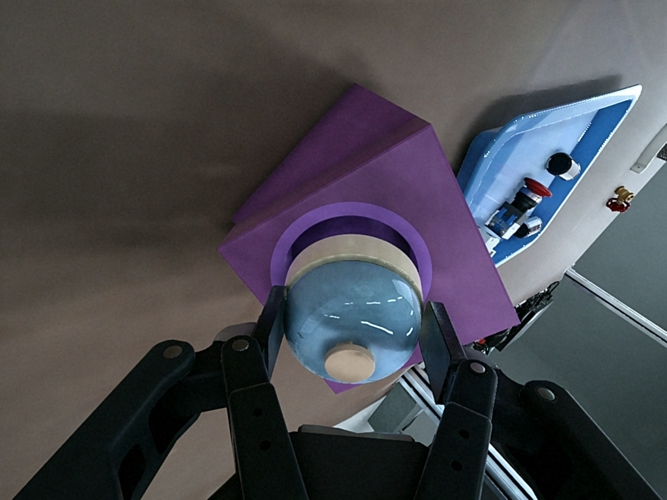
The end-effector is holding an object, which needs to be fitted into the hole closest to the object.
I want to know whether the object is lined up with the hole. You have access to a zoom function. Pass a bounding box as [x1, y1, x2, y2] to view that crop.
[240, 160, 460, 380]
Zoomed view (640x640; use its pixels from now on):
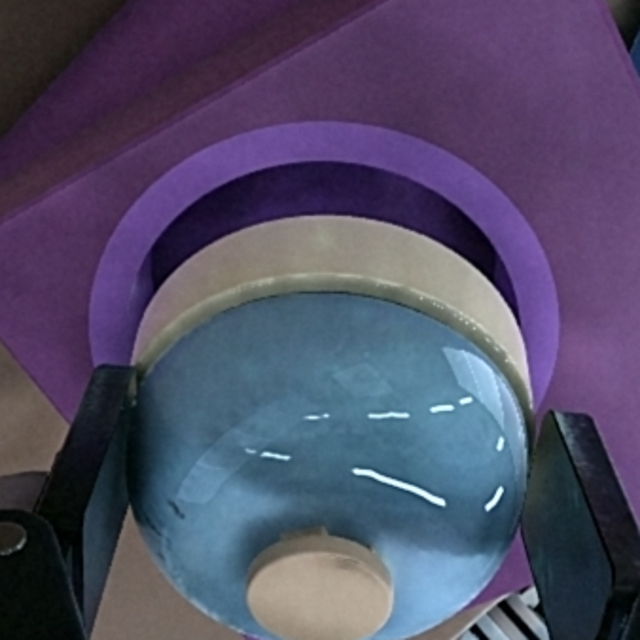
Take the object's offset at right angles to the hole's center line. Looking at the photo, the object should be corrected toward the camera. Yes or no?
Yes
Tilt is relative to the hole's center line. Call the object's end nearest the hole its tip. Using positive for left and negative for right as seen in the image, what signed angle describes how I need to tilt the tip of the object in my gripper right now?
2°
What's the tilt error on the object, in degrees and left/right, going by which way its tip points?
2° right
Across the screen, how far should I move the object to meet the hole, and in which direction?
1 mm to the left
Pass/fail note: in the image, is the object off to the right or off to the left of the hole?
Off to the right
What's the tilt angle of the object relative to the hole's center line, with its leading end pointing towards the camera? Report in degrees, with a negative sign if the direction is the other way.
7
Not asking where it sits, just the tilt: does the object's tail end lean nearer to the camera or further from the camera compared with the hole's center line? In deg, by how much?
further, 7 deg
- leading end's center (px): (327, 382)
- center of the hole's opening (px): (321, 345)
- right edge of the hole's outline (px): (519, 345)
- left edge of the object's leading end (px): (135, 377)
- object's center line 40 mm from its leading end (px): (320, 571)
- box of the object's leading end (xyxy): [134, 215, 526, 517]
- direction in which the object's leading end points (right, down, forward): [0.07, -0.55, 0.83]
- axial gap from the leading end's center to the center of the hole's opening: 5 mm
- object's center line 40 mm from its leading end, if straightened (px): (328, 547)
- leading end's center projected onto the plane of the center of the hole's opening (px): (327, 366)
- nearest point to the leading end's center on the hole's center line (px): (321, 360)
